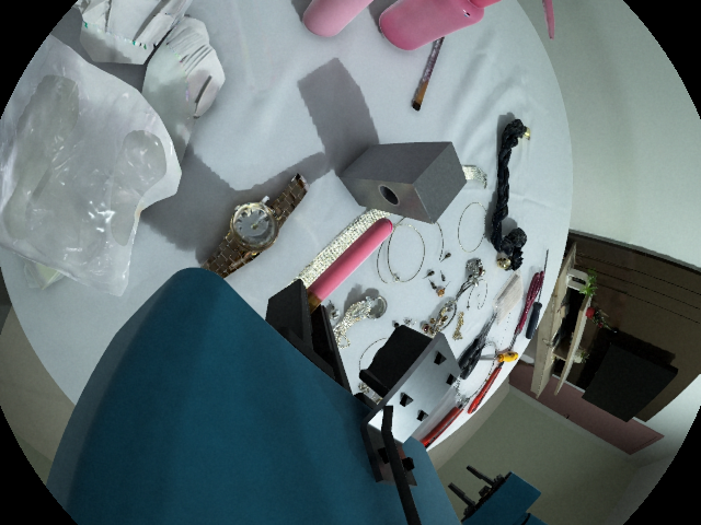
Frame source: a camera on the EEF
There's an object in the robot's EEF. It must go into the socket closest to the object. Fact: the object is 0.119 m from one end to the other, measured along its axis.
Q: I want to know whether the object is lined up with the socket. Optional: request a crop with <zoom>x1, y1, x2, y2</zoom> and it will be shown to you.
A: <zoom>340, 160, 460, 280</zoom>
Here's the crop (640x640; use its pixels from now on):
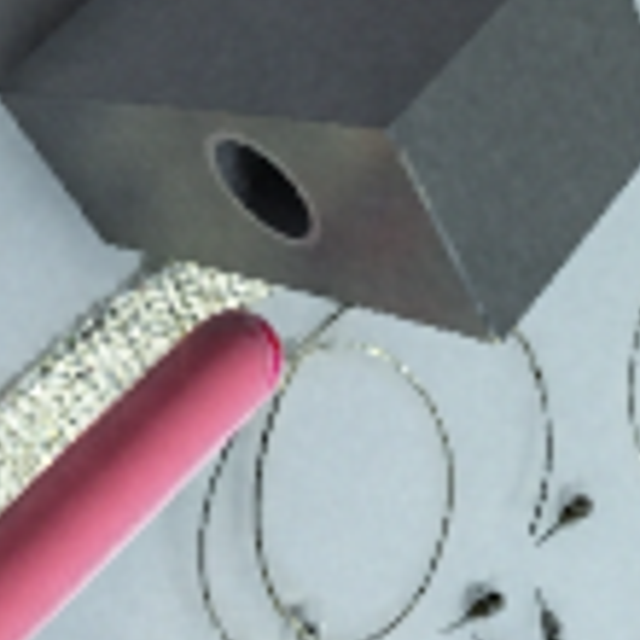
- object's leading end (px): (265, 328)
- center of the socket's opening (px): (262, 189)
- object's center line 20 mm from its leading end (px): (162, 429)
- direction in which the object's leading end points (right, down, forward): [0.68, -0.68, 0.28]
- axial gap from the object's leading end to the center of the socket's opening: 8.0 mm
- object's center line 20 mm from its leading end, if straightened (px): (164, 441)
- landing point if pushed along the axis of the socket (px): (304, 285)
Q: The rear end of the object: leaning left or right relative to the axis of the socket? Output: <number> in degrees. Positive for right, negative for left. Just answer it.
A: -3.3
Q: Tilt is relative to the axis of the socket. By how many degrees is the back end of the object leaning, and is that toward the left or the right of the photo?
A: 3.3°, toward the left.
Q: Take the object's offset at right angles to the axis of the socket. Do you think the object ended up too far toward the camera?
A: No
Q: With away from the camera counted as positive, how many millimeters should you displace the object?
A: -12.8 mm
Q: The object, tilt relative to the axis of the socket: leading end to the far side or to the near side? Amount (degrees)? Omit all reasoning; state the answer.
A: far side, 7.4°
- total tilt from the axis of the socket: 8.1°
